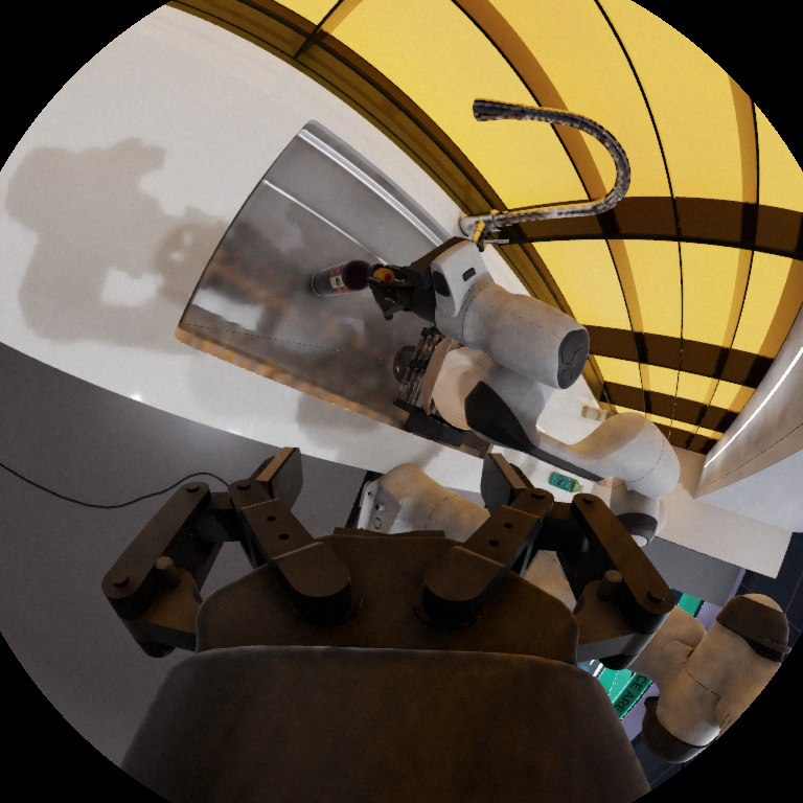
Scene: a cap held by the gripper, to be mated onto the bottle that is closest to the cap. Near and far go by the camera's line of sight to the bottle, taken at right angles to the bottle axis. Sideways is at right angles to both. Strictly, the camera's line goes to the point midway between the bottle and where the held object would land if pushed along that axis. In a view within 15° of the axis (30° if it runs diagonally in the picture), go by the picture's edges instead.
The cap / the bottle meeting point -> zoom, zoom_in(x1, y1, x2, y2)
zoom_in(310, 200, 420, 310)
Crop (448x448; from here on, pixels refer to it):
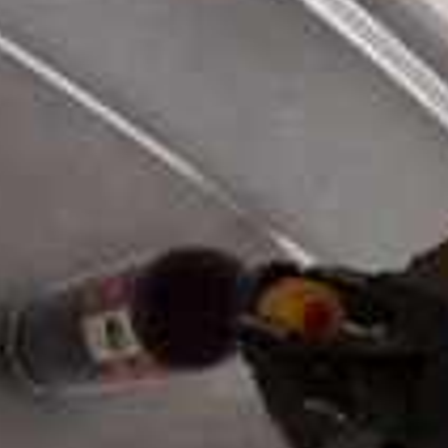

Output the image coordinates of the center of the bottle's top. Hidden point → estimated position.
(284, 290)

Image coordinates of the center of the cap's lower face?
(291, 317)

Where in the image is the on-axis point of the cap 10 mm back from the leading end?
(304, 318)

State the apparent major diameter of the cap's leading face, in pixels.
78

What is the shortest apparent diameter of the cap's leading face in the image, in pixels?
68

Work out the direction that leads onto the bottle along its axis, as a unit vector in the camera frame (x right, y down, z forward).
[-0.63, -0.21, 0.75]

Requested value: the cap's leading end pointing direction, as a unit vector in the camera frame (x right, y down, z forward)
[-0.57, -0.36, 0.74]

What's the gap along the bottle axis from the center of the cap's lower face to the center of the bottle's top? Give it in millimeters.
Hard to tell from this far: probably 0 to 24 mm. A closer look would help.

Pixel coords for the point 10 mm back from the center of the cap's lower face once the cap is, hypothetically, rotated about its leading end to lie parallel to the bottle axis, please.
(305, 315)

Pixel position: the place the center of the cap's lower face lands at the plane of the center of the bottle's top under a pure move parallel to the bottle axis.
(281, 319)

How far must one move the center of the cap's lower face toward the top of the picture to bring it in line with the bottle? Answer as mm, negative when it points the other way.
11.8

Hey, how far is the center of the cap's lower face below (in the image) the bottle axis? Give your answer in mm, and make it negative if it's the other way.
11.8

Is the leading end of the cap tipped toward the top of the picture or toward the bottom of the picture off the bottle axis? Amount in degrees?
7° up
